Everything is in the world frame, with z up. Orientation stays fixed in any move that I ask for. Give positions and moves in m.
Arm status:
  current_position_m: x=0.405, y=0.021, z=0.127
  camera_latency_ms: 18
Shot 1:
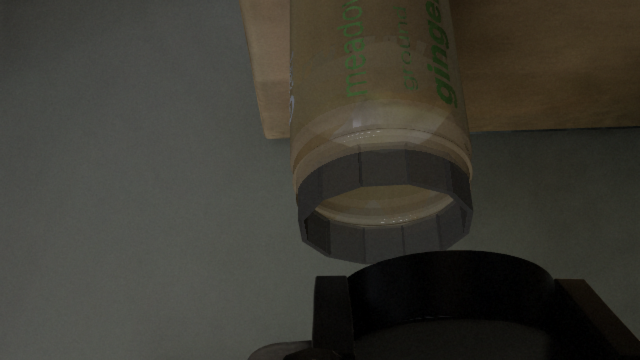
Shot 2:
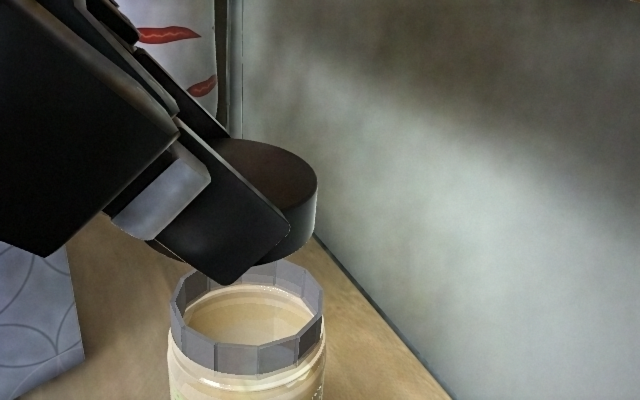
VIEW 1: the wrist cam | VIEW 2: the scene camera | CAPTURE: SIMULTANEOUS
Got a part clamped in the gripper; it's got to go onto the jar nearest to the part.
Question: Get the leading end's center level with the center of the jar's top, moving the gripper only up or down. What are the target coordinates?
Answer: x=0.405, y=0.021, z=0.108
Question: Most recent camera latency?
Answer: 18 ms
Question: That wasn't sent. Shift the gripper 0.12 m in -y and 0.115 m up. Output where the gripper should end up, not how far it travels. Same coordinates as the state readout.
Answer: x=0.405, y=-0.099, z=0.242
